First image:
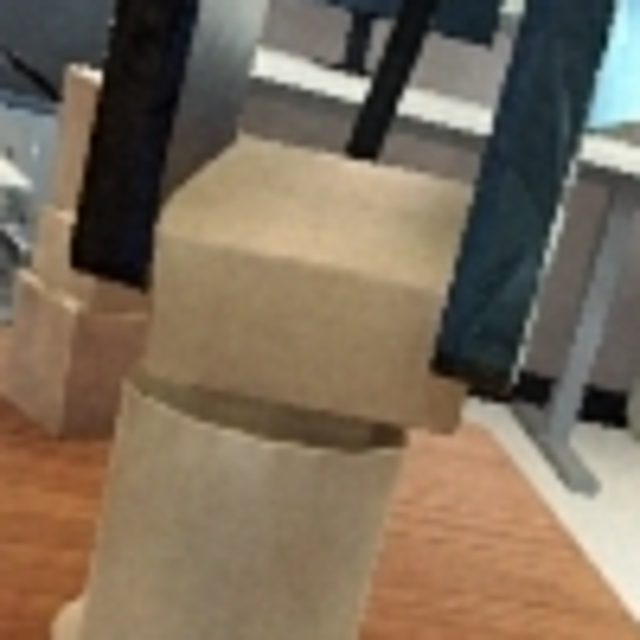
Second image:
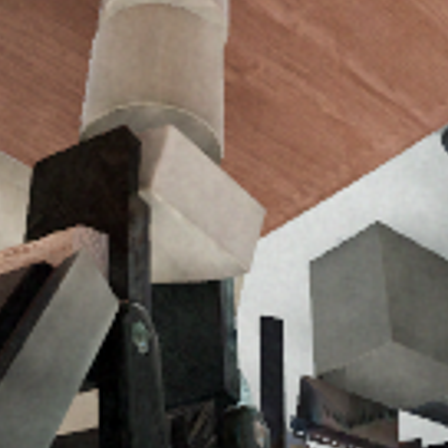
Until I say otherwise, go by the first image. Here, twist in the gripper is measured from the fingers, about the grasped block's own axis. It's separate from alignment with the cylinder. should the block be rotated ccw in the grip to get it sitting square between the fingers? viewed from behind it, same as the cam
no
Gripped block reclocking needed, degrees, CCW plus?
-10.5°
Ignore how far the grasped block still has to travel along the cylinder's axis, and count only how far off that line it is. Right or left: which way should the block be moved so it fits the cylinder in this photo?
left
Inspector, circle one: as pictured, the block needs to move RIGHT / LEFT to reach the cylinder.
Left
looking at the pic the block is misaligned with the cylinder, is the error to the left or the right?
to the right
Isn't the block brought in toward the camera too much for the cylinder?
No
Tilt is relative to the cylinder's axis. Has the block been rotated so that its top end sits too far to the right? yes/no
no
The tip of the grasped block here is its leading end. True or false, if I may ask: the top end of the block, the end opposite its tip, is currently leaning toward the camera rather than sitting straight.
True
